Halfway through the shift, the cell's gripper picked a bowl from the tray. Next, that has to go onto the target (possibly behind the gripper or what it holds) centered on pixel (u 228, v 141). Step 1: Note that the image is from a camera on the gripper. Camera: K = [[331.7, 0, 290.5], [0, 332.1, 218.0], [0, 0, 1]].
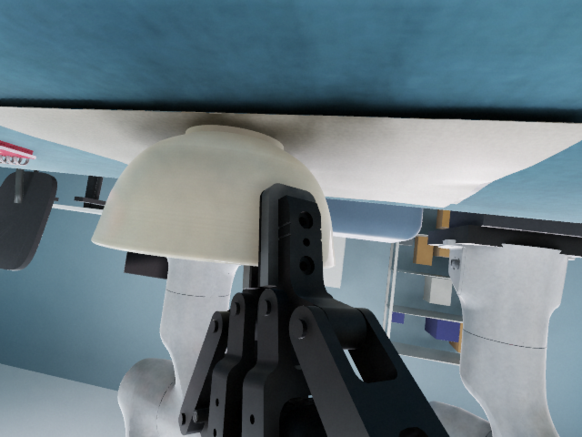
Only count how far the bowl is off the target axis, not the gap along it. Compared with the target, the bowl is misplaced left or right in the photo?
Right
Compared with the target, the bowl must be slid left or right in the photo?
Left
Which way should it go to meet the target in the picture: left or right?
Left
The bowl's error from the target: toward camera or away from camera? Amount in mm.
Toward camera, 5 mm.
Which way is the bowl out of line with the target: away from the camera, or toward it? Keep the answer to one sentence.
It is out of line toward the camera.
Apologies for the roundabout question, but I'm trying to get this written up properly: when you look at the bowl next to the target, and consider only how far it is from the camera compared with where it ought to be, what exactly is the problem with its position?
It's too close to the camera
